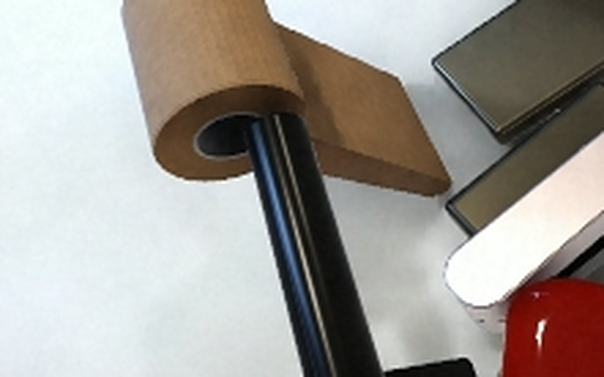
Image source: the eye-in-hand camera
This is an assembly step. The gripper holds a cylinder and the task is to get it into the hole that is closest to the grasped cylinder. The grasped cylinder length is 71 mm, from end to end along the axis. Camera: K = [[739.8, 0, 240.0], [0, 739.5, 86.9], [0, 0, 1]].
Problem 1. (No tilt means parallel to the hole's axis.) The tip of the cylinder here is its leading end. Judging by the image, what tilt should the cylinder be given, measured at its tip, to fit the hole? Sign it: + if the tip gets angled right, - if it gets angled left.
-4°
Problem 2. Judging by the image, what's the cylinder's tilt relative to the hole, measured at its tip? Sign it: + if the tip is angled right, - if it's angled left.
4°
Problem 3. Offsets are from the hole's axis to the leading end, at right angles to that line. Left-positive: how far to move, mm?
6.1 mm
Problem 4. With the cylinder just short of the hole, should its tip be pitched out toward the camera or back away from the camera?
Back away from the camera
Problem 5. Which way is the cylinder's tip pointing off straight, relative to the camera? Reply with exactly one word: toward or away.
toward
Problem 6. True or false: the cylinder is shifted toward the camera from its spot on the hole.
True
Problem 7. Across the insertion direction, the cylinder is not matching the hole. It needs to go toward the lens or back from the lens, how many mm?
Back from the lens, 3.4 mm.
